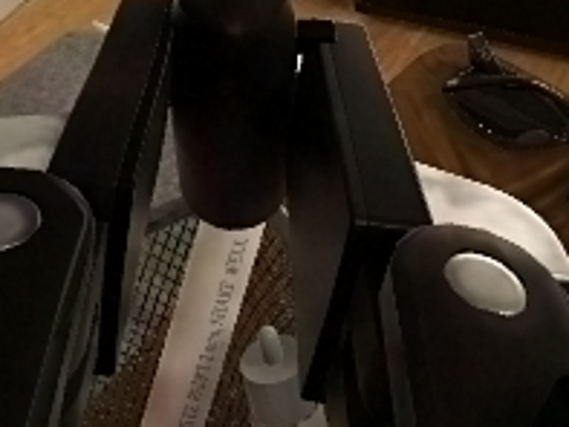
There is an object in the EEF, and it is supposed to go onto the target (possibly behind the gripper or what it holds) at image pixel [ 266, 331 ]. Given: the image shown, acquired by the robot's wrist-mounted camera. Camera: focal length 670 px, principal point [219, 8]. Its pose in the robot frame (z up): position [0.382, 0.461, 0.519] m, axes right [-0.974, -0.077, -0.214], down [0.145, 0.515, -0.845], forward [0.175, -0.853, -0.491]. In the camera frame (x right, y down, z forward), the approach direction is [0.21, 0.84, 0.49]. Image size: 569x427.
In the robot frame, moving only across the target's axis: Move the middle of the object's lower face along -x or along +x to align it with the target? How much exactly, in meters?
0.003 m +x
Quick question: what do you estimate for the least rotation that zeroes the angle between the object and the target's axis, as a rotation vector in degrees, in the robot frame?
[21, 12, 0]
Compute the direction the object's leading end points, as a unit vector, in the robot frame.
[0.21, -0.36, -0.91]
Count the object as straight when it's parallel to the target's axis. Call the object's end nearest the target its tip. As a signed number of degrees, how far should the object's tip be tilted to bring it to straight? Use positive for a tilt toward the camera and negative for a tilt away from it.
+24.1°
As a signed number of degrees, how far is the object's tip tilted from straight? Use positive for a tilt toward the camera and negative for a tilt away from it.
-24.1°
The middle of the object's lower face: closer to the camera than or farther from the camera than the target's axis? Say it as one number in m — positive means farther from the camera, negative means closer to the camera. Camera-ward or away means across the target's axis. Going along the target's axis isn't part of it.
-0.003
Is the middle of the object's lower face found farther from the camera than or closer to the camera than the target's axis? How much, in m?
0.003 m closer
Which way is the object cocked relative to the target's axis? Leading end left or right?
left
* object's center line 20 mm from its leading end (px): [233, 119]
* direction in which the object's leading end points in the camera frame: [0.02, 0.61, 0.79]
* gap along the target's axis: 0.045 m
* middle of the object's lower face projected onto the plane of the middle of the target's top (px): [280, 339]
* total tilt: 24.7°
